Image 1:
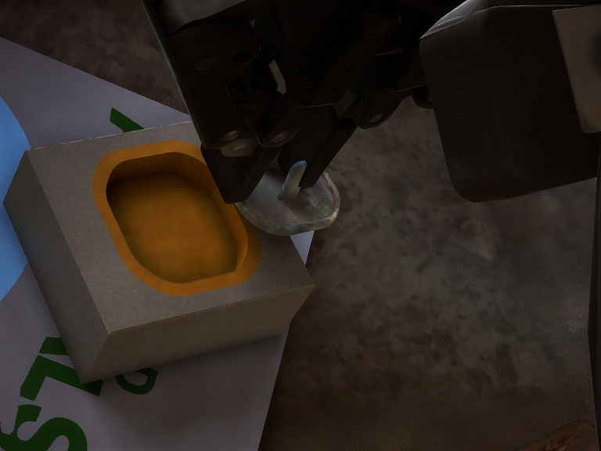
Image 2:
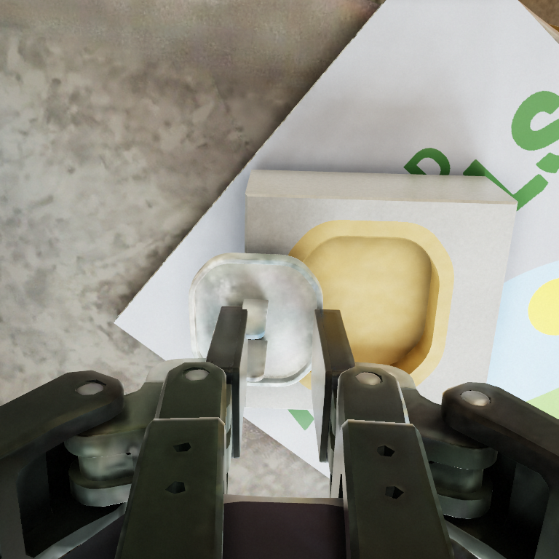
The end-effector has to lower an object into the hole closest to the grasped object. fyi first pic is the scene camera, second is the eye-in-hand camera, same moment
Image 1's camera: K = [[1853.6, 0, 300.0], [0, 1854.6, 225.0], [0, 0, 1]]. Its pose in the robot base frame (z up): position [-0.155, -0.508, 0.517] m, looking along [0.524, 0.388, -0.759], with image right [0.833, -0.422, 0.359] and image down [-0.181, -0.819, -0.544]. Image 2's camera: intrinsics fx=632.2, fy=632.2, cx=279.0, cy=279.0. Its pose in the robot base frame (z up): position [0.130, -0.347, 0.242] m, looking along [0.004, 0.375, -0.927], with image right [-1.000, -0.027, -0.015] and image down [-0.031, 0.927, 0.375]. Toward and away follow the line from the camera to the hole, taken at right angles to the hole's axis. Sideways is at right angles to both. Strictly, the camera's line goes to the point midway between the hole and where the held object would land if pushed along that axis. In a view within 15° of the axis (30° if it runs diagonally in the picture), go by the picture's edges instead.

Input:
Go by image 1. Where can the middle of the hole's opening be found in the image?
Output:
x=177, y=216
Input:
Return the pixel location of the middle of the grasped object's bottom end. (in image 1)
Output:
x=275, y=185
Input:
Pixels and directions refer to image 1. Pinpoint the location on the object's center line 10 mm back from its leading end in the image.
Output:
x=285, y=163
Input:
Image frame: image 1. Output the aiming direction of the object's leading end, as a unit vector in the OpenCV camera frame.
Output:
[-0.31, 0.66, 0.69]
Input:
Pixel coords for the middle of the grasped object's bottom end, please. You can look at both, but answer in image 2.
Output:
x=256, y=319
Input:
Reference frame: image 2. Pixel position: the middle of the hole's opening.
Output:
x=364, y=313
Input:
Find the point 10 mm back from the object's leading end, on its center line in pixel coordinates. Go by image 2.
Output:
x=253, y=341
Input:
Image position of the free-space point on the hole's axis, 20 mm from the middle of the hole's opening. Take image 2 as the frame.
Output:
x=373, y=347
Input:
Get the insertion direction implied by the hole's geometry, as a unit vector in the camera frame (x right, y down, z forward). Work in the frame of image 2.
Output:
[0.02, -0.37, 0.93]
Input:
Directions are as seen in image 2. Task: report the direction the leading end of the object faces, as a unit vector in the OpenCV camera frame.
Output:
[0.03, -0.50, 0.87]
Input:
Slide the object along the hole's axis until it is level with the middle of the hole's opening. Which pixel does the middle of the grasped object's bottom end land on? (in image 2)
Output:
x=258, y=302
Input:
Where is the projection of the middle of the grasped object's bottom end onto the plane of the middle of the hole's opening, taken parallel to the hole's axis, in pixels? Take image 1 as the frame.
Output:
x=263, y=204
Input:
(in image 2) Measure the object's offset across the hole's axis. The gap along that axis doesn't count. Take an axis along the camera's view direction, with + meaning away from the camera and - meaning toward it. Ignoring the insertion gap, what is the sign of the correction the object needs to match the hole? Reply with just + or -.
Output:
+
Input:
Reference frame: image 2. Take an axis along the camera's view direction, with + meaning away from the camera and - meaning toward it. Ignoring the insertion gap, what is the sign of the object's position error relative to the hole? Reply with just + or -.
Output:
-
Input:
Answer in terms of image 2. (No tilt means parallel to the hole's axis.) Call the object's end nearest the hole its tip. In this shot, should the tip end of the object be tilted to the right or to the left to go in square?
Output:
It should be tilted to the left.
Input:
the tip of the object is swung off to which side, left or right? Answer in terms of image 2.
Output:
right
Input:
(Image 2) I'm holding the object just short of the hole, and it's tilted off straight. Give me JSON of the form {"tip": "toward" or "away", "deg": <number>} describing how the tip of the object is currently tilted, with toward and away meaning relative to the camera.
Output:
{"tip": "toward", "deg": 8}
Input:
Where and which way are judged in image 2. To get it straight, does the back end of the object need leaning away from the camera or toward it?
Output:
Toward the camera
